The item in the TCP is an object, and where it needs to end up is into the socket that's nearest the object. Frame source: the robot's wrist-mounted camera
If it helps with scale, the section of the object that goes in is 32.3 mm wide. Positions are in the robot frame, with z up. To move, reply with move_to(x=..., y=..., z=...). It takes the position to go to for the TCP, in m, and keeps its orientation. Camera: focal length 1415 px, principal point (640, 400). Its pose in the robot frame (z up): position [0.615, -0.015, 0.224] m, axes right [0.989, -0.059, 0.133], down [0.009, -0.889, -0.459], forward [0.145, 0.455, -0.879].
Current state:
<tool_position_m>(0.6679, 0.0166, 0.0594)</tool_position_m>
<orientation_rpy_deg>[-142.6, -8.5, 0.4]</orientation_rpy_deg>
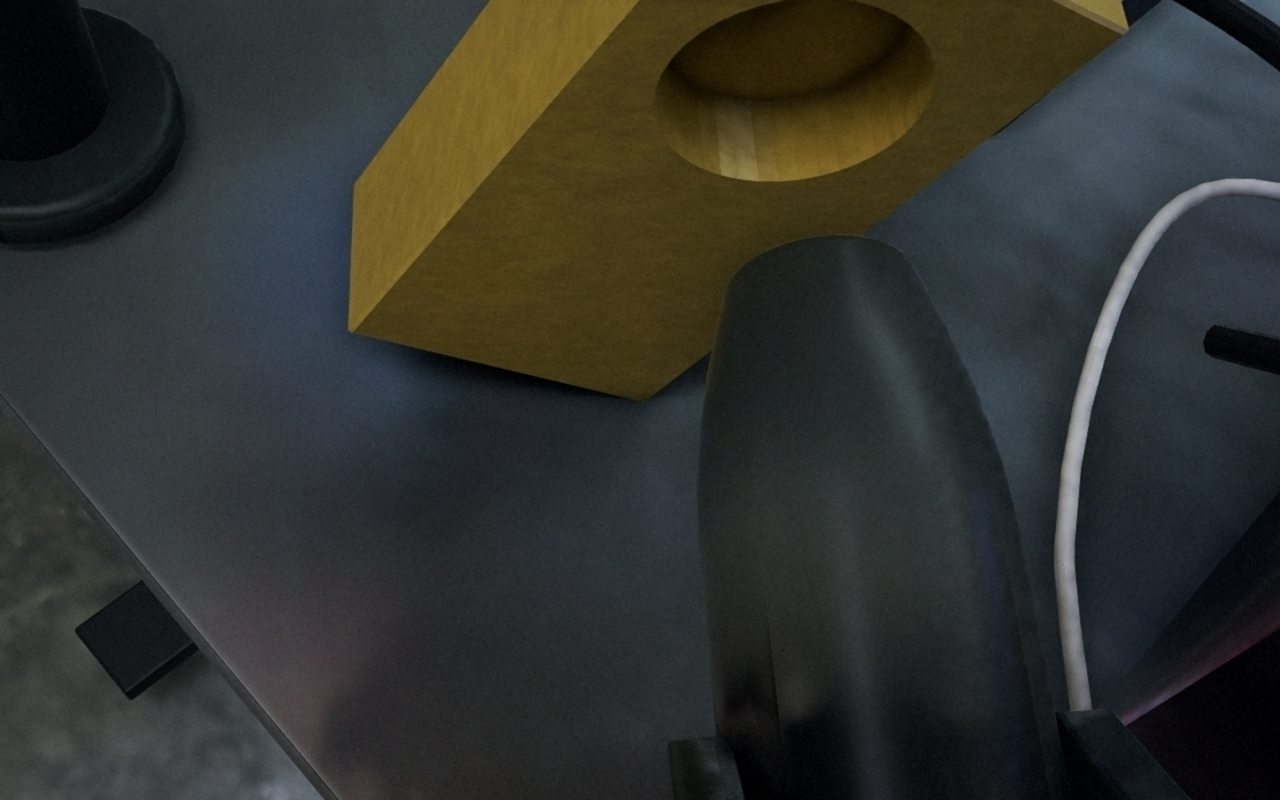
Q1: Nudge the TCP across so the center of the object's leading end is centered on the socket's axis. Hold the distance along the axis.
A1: move_to(x=0.6622, y=0.0166, z=0.0773)

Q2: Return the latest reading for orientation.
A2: [-142.6, -8.5, 0.4]
